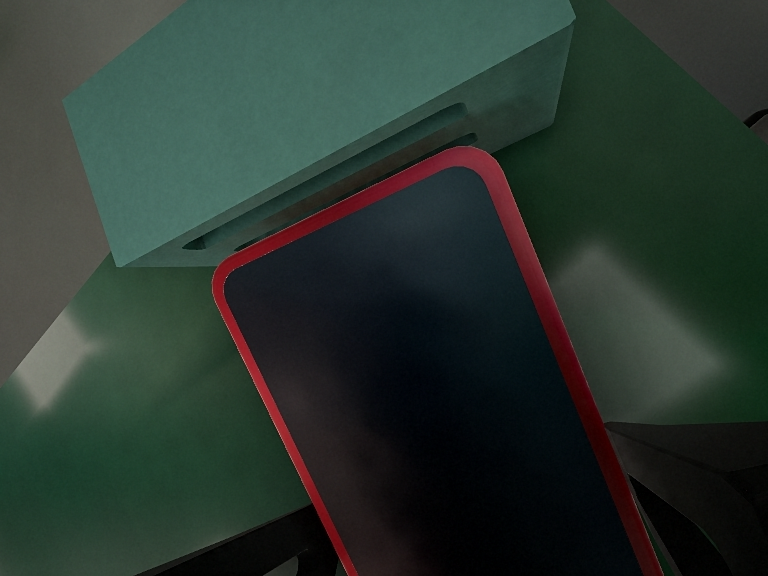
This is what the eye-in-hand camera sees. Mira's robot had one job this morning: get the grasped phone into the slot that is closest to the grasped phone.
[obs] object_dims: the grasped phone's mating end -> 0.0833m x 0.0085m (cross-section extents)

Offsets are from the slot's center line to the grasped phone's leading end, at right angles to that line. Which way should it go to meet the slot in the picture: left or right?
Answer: Left
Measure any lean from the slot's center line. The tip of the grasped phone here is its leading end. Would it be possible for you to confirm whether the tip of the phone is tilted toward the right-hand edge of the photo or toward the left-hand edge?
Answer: It is tilted toward the left-hand edge.
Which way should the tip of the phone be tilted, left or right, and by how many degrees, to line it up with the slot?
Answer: Right, 4 degrees
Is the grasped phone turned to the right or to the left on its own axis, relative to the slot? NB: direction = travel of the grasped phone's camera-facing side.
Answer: Right
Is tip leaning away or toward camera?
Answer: toward
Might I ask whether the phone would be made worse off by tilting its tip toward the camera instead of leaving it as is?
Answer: Yes
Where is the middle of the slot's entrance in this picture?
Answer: [310, 187]
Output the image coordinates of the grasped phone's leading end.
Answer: [329, 207]
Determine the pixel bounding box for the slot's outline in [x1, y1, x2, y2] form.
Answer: [182, 103, 464, 249]
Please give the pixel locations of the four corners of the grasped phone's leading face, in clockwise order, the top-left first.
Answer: [210, 263], [464, 138], [465, 143], [227, 260]
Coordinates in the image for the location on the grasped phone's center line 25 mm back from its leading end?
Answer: [369, 296]
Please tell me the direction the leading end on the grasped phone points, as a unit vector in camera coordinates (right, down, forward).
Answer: [-0.40, -0.91, -0.09]
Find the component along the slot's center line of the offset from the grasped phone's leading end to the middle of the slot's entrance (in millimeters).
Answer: 6.7 mm
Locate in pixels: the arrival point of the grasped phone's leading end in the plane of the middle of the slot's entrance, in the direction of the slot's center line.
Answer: [321, 183]
